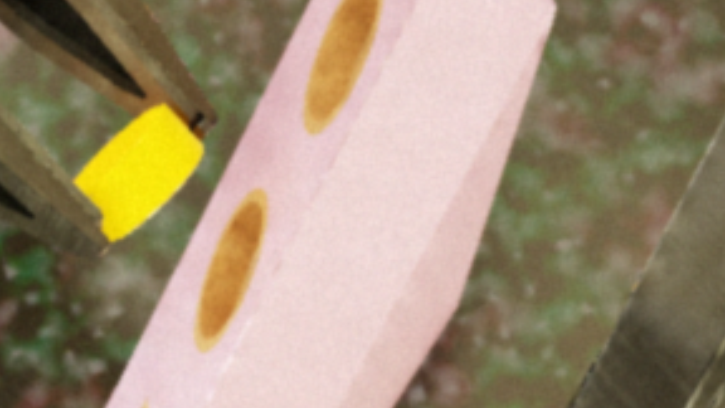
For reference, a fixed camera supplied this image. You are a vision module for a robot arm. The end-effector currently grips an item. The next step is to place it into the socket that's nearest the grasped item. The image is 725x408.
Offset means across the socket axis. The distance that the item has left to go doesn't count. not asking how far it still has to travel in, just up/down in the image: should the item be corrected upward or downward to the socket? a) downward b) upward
a

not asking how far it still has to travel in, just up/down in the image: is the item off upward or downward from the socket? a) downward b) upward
b

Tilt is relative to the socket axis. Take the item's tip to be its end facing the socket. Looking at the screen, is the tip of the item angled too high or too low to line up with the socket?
Too low

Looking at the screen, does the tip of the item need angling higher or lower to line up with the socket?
Higher

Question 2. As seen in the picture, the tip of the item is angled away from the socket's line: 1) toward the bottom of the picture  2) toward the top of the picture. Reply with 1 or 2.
1
